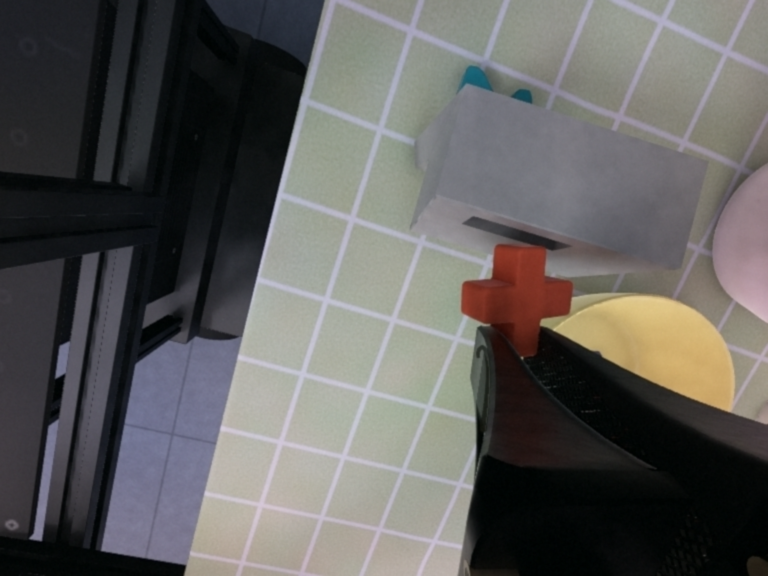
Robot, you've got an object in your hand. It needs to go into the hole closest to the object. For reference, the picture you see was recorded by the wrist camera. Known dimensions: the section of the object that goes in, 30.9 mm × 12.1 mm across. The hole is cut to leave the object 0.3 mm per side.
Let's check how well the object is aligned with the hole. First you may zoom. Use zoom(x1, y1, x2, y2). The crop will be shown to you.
zoom(410, 130, 670, 390)
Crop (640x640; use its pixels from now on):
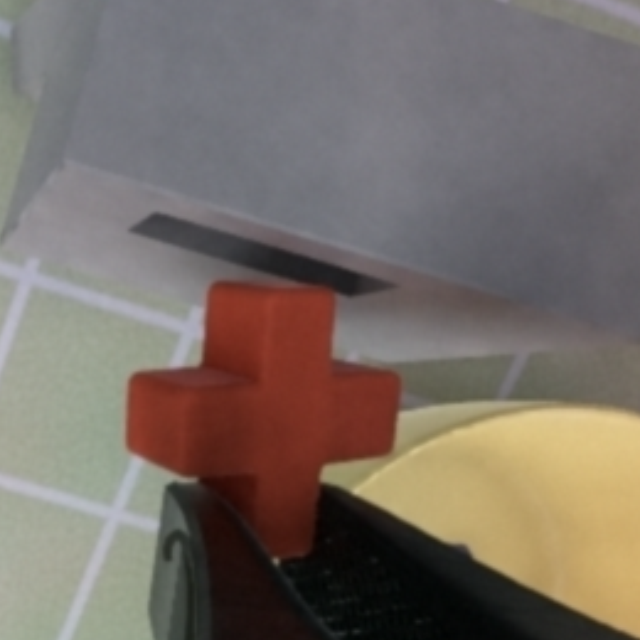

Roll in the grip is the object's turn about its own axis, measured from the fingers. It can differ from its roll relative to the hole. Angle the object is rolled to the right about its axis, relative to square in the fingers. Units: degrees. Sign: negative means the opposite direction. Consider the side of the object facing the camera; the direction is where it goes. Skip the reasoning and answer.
19

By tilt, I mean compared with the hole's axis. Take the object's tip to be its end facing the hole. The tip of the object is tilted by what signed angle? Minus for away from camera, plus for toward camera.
+18°

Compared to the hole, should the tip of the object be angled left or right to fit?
Right.

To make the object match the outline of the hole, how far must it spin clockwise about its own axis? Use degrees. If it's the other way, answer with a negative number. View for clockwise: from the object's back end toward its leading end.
-18

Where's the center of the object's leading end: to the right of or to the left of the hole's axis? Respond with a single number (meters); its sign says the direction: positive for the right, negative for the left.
0.0021

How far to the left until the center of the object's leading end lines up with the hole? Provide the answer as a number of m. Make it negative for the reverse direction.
0.0021

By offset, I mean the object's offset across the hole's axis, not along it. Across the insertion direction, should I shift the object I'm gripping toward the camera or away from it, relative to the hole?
I should shift it away from the camera.

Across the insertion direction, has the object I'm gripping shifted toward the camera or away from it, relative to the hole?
It has shifted toward the camera.

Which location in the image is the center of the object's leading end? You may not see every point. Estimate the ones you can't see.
[270, 282]

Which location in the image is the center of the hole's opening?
[258, 257]

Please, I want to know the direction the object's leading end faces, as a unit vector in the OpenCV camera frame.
[-0.01, -0.98, -0.21]

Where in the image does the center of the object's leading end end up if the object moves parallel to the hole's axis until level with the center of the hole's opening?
[278, 251]

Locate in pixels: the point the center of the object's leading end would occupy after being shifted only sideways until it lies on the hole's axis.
[250, 287]
